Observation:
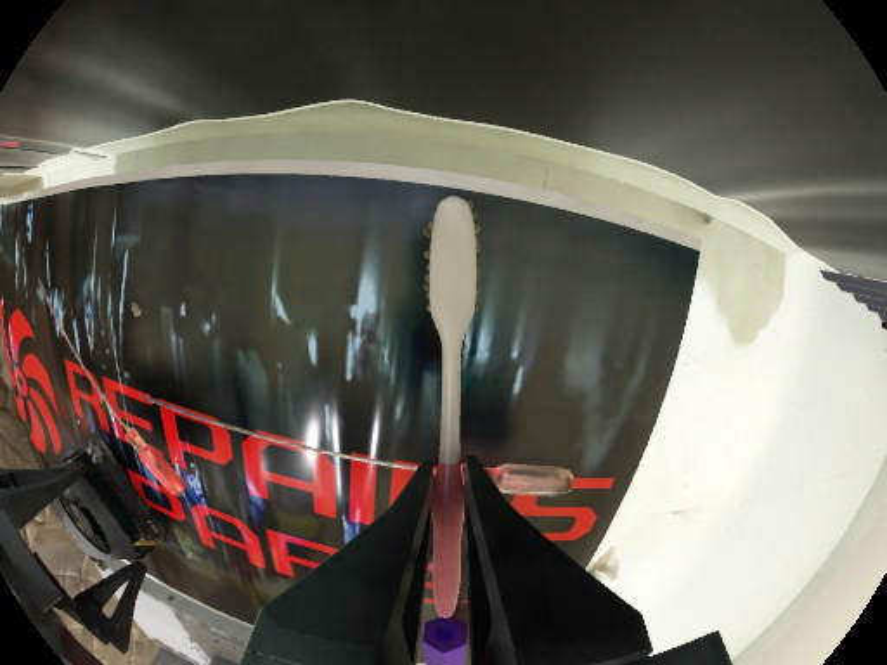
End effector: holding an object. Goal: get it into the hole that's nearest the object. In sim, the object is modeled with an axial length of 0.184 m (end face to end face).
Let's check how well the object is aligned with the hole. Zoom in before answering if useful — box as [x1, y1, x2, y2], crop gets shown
[360, 485, 540, 665]
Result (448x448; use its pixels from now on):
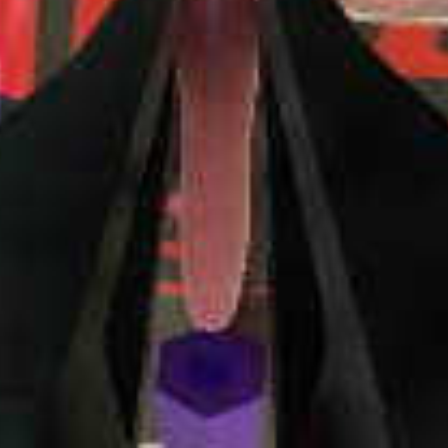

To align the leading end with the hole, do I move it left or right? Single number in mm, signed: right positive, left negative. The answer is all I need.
0.2

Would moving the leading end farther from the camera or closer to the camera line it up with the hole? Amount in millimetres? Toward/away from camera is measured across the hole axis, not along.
farther, 3.6 mm

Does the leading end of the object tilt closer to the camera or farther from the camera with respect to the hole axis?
farther

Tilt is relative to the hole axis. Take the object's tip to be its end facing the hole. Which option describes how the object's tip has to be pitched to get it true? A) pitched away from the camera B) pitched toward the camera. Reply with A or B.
B
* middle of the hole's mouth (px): (212, 369)
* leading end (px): (211, 326)
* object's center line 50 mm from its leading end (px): (214, 204)
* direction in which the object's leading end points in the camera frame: [-0.01, 0.95, 0.31]
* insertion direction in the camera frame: [0.01, 0.97, 0.23]
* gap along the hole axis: 28.8 mm
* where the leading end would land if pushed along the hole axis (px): (211, 381)
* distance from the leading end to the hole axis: 3.6 mm
